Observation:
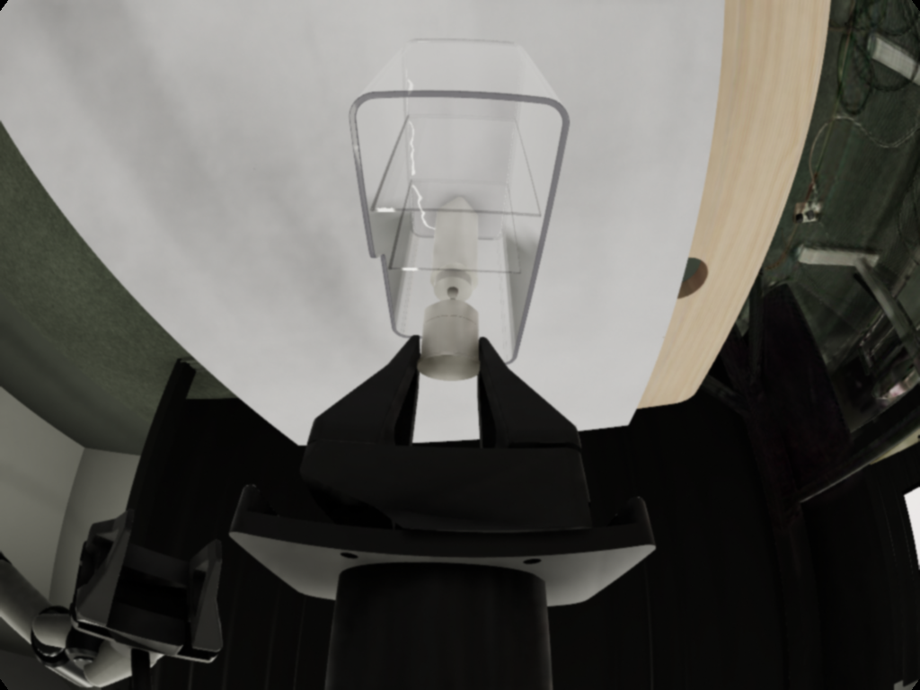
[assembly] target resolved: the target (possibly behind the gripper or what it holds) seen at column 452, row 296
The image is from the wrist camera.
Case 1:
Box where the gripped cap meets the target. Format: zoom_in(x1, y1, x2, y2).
zoom_in(380, 250, 540, 410)
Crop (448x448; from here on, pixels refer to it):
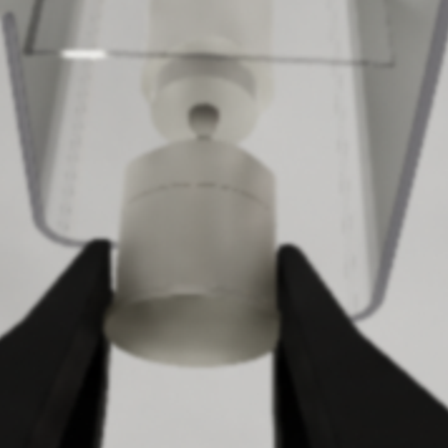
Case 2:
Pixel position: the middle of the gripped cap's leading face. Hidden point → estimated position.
(199, 181)
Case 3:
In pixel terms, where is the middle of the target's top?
(203, 130)
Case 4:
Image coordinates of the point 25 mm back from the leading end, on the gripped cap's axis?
(194, 326)
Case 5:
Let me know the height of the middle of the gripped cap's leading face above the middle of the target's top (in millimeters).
19.2 mm
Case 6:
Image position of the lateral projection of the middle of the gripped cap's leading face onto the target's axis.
(199, 215)
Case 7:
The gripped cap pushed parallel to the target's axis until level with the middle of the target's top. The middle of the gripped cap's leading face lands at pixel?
(203, 95)
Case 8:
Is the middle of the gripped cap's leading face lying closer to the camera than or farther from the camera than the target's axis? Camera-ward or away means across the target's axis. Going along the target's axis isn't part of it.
Closer
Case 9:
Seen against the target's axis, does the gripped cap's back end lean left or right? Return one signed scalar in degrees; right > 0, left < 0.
0
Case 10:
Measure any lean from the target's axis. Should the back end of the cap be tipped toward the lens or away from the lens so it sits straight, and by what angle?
Toward the lens, 10°
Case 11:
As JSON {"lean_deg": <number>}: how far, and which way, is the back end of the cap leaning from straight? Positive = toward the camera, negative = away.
{"lean_deg": -10}
